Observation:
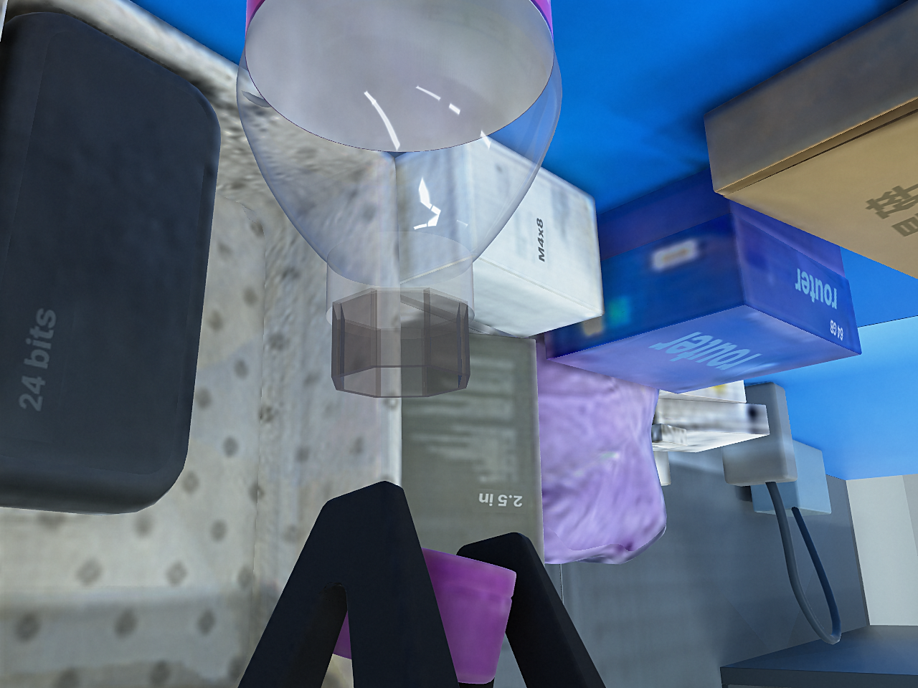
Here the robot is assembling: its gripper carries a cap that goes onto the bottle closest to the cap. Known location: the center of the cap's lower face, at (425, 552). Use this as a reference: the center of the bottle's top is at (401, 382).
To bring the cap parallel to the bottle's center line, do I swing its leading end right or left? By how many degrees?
13.4° left

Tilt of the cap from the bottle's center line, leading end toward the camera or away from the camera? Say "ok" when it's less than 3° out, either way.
ok

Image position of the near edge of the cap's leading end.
(426, 547)

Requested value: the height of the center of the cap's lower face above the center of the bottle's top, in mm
28

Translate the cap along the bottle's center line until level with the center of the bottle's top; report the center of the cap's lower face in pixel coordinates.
(422, 381)

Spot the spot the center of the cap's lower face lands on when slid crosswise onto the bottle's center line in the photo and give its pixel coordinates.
(402, 553)
